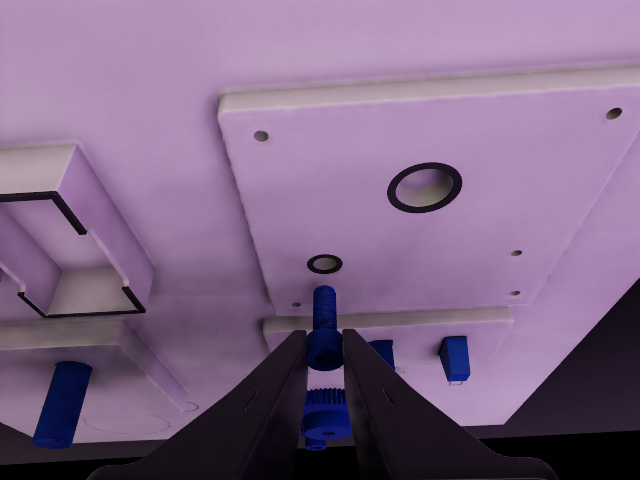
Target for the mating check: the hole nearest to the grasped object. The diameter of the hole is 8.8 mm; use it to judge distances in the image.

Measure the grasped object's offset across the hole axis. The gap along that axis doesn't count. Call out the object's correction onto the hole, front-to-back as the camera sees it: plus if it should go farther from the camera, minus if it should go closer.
-3.5 mm
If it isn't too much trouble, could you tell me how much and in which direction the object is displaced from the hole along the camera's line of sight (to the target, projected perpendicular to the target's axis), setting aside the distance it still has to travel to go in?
3.5 mm away from the camera
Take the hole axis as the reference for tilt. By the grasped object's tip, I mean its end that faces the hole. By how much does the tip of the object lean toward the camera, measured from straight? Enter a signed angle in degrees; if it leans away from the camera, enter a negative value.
-12°
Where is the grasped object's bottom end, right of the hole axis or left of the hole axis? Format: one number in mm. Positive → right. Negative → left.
-0.5
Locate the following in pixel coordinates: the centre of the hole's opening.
x=324, y=264
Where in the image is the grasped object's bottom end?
x=324, y=292
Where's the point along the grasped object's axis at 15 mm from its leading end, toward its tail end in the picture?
x=324, y=326
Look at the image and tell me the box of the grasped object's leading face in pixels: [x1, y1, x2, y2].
[313, 285, 336, 300]
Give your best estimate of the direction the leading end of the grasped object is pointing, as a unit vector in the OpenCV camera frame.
[0.00, -0.66, 0.75]
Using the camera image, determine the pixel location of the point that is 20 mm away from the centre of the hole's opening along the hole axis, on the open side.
x=326, y=313
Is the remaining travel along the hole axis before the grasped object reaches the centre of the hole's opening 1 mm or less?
No
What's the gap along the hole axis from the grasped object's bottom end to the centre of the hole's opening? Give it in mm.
9.9 mm
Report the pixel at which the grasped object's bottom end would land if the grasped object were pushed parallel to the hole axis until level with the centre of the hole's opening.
x=323, y=269
